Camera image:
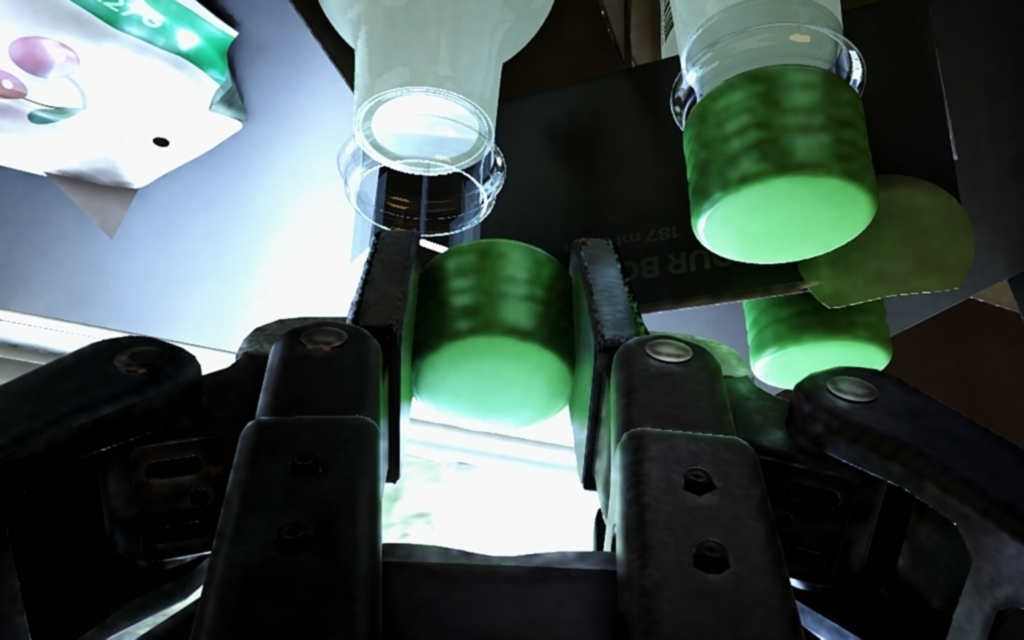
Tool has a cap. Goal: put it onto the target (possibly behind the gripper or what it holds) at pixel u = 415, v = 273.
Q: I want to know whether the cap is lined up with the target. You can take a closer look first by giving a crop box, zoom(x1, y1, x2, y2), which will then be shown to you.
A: zoom(270, 60, 800, 590)
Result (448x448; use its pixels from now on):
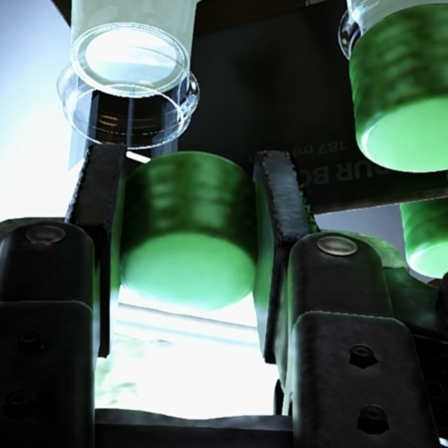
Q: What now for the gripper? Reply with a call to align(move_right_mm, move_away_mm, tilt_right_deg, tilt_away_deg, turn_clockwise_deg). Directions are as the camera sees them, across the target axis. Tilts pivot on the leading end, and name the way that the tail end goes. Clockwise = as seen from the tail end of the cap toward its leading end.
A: align(-12.7, 2.8, 1, 15, 0)
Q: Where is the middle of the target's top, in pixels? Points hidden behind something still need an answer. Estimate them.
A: [122, 180]
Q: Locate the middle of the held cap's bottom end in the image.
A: [190, 198]
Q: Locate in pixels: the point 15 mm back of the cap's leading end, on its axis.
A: [188, 263]
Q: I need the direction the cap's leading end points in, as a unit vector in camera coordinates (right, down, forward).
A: [0.01, -0.75, 0.66]
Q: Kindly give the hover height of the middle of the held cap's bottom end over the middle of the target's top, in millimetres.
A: 4.8 mm
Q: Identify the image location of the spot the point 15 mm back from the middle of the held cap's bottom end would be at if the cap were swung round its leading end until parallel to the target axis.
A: [189, 274]
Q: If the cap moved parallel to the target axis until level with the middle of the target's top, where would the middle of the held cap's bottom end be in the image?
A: [190, 175]
